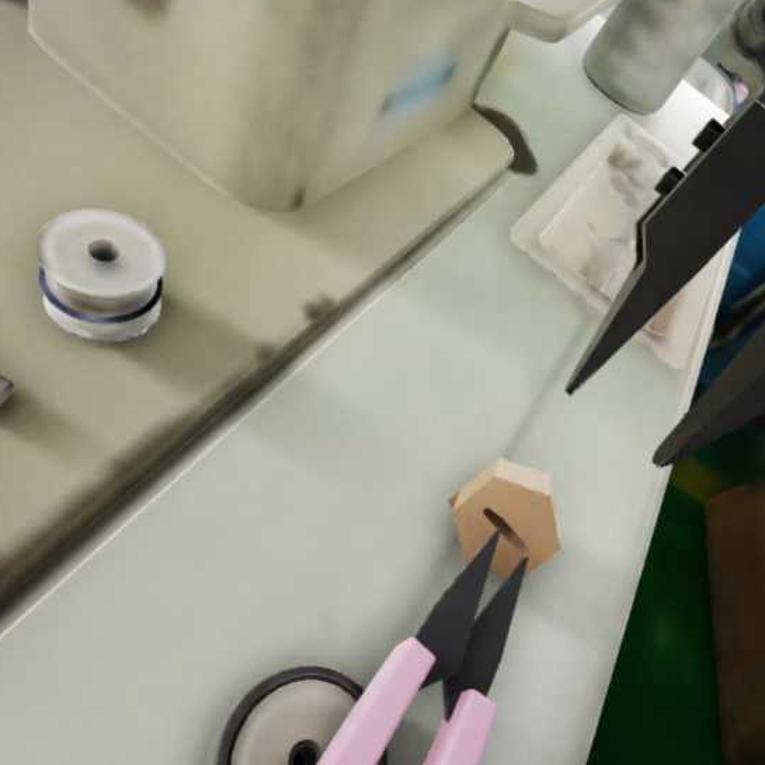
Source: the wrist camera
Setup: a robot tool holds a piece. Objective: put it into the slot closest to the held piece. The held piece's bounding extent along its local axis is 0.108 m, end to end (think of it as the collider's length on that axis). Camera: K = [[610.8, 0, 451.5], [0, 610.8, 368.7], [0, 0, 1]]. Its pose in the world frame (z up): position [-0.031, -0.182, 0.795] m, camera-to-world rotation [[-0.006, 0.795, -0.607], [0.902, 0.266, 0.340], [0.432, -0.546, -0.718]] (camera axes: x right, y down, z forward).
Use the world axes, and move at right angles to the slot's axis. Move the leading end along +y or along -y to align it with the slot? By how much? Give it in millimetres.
-y, 2.0 mm
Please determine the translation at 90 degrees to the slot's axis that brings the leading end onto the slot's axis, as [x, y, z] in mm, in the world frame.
[-1.2, -2.0, 0.0]
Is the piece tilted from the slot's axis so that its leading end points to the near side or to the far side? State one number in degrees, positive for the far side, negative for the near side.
-28
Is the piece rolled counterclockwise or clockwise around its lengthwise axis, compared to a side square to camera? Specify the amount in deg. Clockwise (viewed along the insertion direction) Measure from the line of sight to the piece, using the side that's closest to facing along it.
Clockwise, 26°
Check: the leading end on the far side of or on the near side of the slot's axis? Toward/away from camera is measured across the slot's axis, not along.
Far side
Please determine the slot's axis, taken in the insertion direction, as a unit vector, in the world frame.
[-0.73, 0.42, -0.54]
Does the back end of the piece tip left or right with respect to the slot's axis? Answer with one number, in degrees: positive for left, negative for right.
16
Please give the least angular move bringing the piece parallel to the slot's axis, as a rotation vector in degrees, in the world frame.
[-16, -27, 0]
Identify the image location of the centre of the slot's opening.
[506, 530]
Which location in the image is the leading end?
[512, 542]
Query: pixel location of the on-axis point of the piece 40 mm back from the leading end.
[431, 702]
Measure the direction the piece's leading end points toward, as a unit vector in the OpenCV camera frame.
[0.45, -0.55, 0.71]
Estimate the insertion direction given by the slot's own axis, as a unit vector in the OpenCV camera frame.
[0.16, -0.17, 0.97]
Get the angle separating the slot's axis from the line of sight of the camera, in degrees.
25°
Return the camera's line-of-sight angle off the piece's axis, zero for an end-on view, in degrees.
55°
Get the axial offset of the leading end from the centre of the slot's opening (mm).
3.2 mm
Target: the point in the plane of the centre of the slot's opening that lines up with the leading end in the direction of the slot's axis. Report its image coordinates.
[513, 536]
